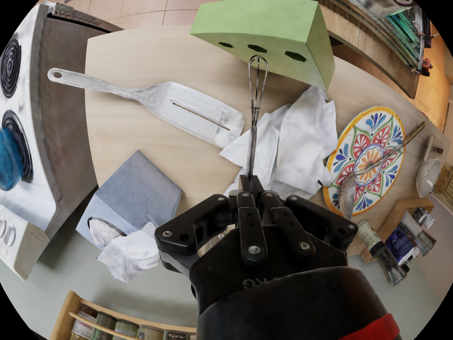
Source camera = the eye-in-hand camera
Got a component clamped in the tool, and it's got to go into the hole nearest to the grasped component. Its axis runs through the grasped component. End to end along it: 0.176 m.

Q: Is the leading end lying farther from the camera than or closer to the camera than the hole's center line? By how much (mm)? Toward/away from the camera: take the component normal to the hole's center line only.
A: Can't tell exactly from this view: probably between 9.0 mm closer and 6.0 mm farther. I'd look again from closer, or from another side.
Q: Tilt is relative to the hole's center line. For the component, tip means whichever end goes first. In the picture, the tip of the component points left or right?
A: left
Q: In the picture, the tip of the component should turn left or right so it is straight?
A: right
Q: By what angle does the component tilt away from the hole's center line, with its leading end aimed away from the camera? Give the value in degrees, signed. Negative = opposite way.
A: 4
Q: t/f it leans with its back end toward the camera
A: true
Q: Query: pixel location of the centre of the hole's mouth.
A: x=257, y=48
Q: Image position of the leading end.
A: x=258, y=55
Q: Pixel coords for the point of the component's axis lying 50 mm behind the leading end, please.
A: x=255, y=110
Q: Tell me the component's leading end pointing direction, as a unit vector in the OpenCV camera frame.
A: [0.06, -0.93, -0.36]
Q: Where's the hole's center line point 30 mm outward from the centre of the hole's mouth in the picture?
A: x=246, y=79
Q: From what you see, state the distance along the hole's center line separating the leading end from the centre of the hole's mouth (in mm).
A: 4.9 mm
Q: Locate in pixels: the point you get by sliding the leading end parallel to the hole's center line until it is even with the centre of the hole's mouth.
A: x=260, y=50
